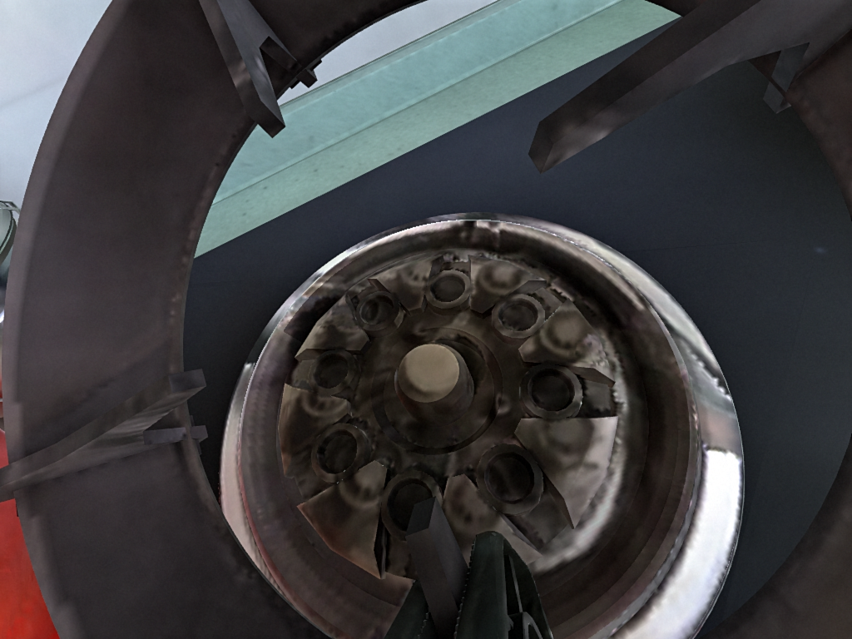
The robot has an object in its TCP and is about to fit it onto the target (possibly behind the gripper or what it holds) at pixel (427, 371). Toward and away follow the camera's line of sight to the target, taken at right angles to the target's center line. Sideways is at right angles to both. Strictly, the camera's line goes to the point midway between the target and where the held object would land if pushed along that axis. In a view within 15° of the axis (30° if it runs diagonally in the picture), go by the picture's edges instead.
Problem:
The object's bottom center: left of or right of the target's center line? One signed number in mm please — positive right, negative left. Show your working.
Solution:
Bottom at (417, 311), target at (427, 371)
Gap along the axis ≈ 40.5 mm
Pushed straight on, it lands at (439, 363)
Its miss has a component of 14.6 px right
Scale that way ≈ 2.4 px/mm
Offset = 14.6 / 2.4 = 6.1 mm
=> 6.1
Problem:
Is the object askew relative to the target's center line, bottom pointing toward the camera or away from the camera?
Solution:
Away
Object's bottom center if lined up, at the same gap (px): (402, 322)
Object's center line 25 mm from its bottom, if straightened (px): (396, 261)
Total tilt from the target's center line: 27 deg
